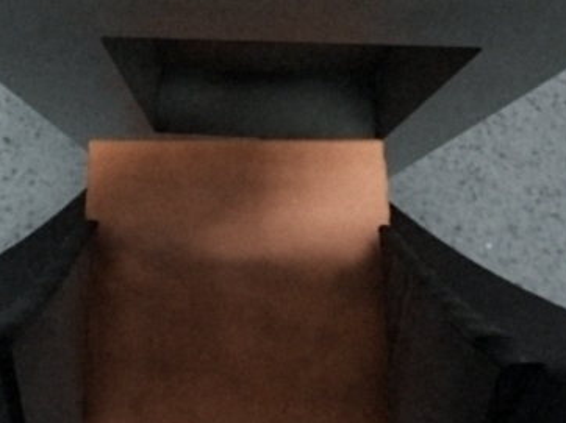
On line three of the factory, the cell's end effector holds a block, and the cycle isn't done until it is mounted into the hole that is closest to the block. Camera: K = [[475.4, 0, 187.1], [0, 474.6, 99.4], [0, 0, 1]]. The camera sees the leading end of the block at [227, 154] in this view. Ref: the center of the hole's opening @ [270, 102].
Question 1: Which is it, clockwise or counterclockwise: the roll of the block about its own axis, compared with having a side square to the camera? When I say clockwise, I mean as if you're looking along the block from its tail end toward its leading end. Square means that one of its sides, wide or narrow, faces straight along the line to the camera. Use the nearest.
Clockwise
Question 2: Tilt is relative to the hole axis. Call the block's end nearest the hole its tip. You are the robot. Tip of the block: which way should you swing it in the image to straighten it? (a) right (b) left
a
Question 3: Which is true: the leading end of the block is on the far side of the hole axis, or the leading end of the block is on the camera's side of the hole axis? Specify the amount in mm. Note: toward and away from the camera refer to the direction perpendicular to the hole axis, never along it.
Far side, 21.4 mm
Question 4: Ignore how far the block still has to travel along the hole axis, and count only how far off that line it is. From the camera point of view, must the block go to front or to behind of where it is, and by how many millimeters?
To front, 21.4 mm
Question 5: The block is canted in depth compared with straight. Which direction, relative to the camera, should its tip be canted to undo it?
Away from the camera
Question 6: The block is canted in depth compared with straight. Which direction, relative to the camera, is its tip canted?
Toward the camera
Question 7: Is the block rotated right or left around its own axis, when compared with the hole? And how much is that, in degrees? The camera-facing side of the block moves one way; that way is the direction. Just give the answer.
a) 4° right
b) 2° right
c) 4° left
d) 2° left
a
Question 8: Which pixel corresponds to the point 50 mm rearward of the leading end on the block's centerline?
[230, 355]
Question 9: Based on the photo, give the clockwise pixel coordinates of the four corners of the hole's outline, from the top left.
[98, 36], [485, 47], [377, 144], [154, 132]
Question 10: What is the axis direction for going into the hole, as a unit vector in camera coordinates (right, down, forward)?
[0.08, -0.94, 0.33]
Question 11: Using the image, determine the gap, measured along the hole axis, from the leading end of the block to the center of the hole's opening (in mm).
7.8 mm
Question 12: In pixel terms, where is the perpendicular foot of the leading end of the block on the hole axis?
[269, 135]
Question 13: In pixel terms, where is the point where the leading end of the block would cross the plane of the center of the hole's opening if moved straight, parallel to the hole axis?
[228, 127]
